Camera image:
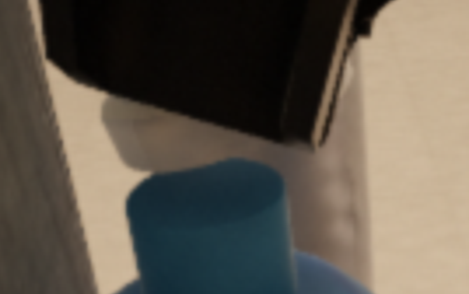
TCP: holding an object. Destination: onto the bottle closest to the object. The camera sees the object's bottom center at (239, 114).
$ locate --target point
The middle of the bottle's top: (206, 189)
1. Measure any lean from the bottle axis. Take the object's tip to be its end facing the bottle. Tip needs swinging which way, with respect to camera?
Away from the camera.
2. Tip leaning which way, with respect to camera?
Toward the camera.
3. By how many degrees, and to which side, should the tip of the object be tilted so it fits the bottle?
15° to the left
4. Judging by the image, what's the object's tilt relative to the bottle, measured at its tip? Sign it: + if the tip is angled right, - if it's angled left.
15°
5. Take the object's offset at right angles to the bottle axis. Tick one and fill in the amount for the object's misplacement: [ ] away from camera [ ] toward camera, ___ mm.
Away from camera, 9.0 mm
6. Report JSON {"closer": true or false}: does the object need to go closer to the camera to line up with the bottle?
{"closer": true}
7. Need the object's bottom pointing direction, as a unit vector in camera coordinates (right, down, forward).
[0.30, 0.86, 0.42]
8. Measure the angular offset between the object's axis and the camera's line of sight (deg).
73 degrees
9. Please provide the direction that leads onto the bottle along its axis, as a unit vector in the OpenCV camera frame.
[0.03, 0.89, 0.46]
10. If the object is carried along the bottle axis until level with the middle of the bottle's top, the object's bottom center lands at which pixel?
(243, 146)
